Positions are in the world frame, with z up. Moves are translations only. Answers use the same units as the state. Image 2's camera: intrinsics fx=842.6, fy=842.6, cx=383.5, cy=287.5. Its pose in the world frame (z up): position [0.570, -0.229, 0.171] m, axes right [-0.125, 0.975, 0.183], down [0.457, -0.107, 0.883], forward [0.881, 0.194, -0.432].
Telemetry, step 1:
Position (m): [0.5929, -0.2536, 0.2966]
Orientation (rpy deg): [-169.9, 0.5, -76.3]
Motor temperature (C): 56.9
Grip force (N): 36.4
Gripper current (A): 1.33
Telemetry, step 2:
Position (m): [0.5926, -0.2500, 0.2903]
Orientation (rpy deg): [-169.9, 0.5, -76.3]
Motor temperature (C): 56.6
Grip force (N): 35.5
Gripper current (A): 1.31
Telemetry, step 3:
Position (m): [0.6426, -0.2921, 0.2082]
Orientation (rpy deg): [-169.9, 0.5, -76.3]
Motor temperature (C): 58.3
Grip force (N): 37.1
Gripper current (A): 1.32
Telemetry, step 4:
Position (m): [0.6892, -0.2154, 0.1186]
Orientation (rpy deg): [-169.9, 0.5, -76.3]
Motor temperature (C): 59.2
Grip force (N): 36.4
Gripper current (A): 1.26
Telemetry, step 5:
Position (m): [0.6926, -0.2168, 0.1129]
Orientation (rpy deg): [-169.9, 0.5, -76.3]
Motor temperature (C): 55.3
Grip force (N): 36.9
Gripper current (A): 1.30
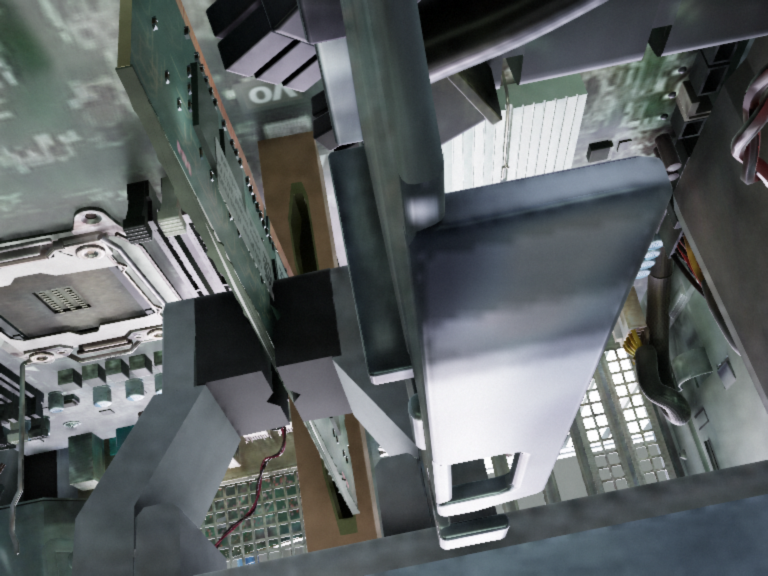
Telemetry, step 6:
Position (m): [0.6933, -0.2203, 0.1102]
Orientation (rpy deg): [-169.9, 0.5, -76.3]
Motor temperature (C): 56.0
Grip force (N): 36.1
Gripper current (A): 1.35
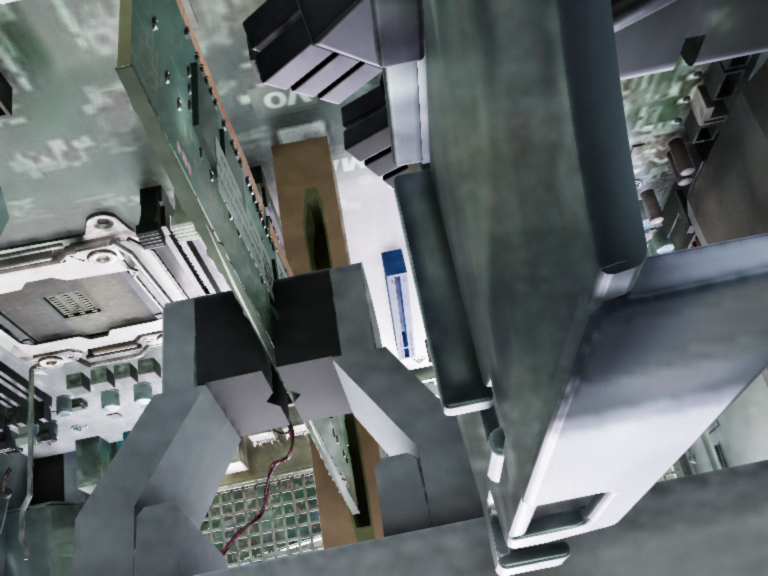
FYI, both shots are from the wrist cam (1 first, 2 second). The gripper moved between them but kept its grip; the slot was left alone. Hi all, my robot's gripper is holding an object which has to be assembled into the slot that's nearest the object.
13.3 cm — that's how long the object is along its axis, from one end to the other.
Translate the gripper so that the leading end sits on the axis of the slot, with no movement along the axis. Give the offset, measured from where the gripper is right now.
[0.0000, -0.0001, 0.0004]
